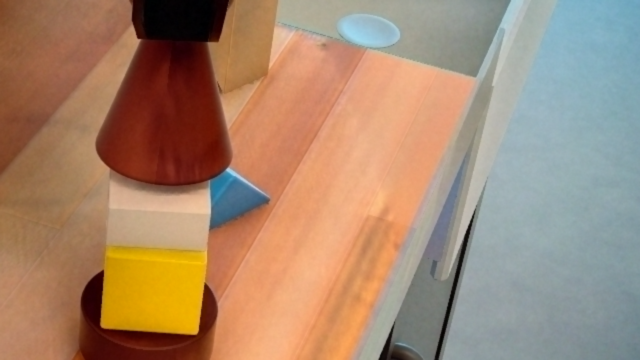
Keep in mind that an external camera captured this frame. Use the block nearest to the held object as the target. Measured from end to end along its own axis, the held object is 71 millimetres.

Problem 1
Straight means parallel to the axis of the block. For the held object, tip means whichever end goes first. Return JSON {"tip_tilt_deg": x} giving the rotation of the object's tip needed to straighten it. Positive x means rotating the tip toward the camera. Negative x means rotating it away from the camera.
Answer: {"tip_tilt_deg": -5.8}
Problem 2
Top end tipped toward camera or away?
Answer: away
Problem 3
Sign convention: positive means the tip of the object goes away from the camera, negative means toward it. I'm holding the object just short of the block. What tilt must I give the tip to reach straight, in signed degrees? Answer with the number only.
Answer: 5.8
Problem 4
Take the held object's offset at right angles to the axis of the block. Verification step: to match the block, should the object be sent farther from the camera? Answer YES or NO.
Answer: NO
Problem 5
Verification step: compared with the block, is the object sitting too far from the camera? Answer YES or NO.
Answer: YES
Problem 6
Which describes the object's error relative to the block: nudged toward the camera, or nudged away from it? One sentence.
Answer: It's nudged away from the camera.
